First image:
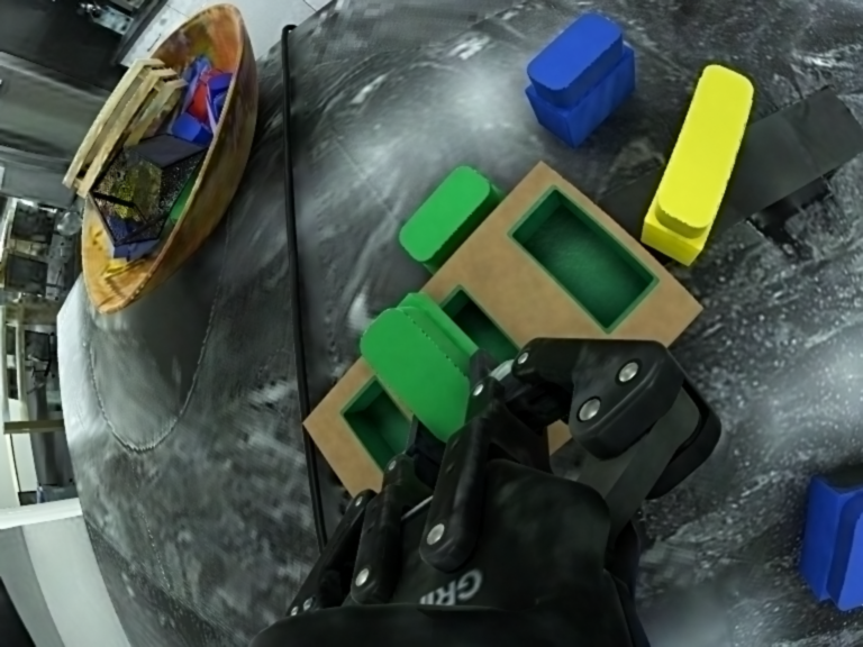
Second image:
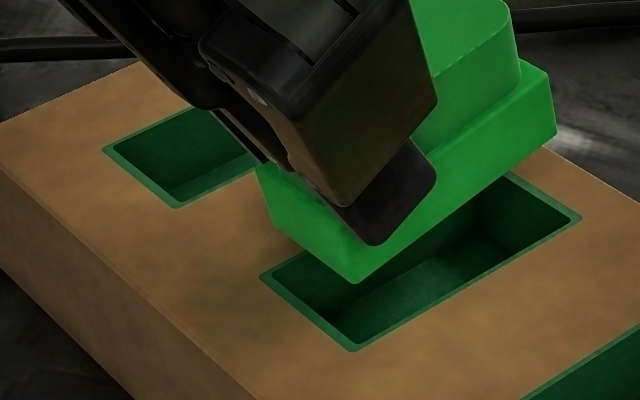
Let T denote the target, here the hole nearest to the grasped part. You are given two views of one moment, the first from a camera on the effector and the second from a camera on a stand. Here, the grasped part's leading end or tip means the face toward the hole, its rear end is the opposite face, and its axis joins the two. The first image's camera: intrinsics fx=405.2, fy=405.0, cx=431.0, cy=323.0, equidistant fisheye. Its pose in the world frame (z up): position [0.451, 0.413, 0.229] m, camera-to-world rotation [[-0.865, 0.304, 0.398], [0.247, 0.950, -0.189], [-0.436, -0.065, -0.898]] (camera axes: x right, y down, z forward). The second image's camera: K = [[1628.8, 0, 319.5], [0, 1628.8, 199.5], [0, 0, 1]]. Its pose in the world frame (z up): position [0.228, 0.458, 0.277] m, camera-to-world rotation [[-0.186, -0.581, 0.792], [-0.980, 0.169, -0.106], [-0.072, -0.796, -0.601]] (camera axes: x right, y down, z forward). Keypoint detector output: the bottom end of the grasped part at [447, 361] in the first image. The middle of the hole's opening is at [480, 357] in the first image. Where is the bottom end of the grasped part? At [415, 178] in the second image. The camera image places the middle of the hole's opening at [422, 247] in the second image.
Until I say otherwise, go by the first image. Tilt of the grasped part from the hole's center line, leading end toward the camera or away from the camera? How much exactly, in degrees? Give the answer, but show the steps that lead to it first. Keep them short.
If it were straight, the grasped part would be seen about 24° from end-on
It's seen about 19° from end-on
Its rear end leans 24 - 19 = 5° toward the camera, so its leading end points away from the camera
Answer: away, 5°

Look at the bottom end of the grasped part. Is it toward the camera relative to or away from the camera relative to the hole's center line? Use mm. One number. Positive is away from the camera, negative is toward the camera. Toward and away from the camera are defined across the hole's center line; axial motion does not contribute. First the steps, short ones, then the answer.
The first image: leading end at [447, 361], hole at [480, 357]
The second image: leading end at [415, 178], hole at [422, 247]
Let g be the gap along the axis, d the offset away from the first image's camera, and s the offset downward in the first image
s ≈ 1.1 mm
In the first image it looks 15.4 mm out along the axis: 0.32 g + 0.95 d - 0.01 s = 15.4
In the second image it looks 16.0 mm out along the axis: 0.78 g + 0.63 d + 0.01 s = 16.0
Solving: g = 10.2 mm, d = 12.8 mm
Answer: 12.8

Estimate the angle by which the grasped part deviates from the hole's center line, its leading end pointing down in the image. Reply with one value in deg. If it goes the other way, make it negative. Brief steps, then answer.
Leading end at [447, 361]
30 mm back along its center line: [426, 374]
If it were straight, that would be at [418, 363]
The difference has a component of 11.0 px down in the image
At about 2.47 px/mm, that's 11.0 / 2.47 = 4.5 mm
Its rear end leans asin(4.5 / 30) = 9° that way, so its leading end points up in the image
Answer: -9
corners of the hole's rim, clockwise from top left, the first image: [461, 288], [549, 384], [499, 429], [418, 333]
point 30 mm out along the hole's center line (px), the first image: [456, 358]
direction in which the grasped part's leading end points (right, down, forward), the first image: [0.33, -0.08, 0.94]
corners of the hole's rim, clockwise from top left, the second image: [268, 274], [479, 160], [573, 220], [357, 345]
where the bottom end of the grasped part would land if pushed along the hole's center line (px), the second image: [417, 213]
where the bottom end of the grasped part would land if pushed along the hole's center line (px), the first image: [456, 361]
